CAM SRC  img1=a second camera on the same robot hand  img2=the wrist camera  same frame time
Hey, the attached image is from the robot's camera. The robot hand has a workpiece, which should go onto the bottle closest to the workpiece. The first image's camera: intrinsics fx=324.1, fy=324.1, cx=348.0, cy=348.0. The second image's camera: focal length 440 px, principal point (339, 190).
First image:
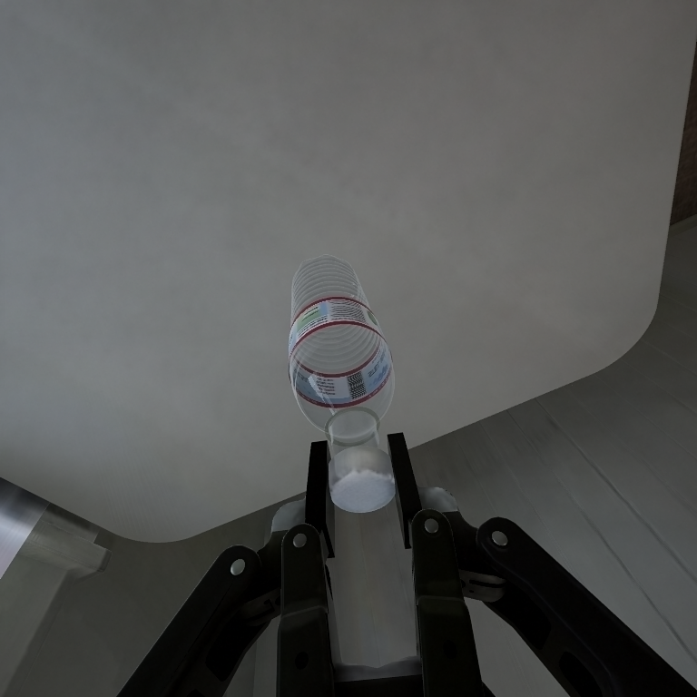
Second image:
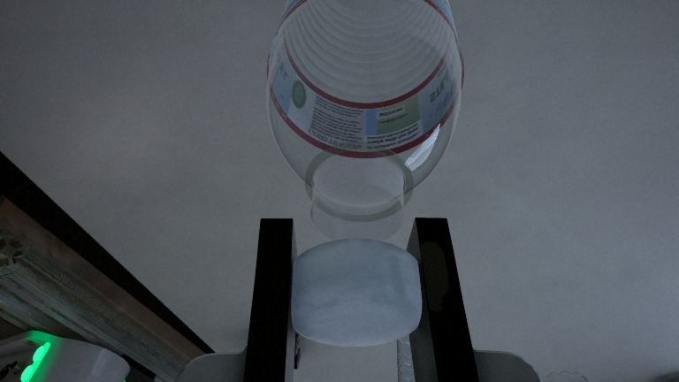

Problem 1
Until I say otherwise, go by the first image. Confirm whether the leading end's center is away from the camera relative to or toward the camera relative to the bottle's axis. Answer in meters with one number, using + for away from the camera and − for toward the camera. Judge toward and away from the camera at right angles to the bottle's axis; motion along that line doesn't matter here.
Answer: -0.0020
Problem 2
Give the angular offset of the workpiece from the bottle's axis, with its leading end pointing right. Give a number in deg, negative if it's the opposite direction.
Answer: 4
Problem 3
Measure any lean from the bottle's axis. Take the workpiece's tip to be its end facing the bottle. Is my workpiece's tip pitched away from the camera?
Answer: Yes.
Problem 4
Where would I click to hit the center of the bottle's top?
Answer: (355, 444)
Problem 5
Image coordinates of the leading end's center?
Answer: (360, 469)
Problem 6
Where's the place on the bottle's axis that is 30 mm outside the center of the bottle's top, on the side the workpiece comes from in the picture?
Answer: (367, 505)
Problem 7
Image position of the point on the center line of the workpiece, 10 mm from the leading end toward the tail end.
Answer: (362, 489)
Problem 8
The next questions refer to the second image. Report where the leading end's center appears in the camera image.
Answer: (354, 273)
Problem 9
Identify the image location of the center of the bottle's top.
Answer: (357, 216)
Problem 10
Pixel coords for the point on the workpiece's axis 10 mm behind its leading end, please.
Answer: (355, 316)
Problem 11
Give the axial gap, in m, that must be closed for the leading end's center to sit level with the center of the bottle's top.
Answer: 0.0148 m
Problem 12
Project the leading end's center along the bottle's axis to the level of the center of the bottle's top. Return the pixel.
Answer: (357, 221)
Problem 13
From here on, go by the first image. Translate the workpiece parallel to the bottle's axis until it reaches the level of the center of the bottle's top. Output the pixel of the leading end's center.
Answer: (355, 441)
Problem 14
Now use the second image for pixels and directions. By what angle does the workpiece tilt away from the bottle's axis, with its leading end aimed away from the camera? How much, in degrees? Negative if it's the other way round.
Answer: -5
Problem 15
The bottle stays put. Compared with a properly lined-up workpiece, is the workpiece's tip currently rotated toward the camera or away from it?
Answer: The tip is rotated 5° toward the camera.
